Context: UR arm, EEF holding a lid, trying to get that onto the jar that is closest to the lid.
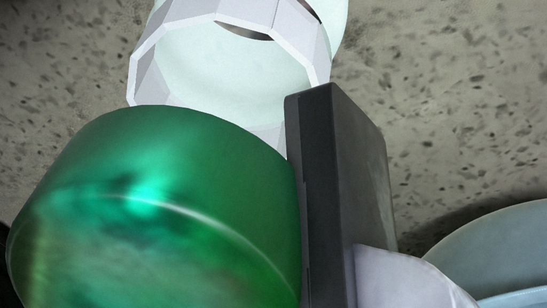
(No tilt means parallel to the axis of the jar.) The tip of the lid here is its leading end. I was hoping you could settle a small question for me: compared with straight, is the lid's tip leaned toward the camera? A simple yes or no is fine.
No

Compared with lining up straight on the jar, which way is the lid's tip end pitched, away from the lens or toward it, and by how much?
Away from the lens, 2°

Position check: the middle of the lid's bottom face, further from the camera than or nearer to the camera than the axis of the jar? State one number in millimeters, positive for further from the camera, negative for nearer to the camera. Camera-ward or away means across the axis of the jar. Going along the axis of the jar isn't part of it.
+1.9

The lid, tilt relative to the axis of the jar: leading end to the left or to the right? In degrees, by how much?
right, 6°

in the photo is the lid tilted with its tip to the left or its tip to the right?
right
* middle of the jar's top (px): (224, 104)
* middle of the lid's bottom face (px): (190, 219)
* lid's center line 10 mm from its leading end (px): (168, 268)
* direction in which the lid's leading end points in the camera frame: [0.21, -0.60, 0.77]
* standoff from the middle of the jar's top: 26.6 mm
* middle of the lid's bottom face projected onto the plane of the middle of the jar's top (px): (222, 111)
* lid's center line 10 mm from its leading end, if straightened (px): (174, 272)
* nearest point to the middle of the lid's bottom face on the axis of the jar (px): (192, 211)
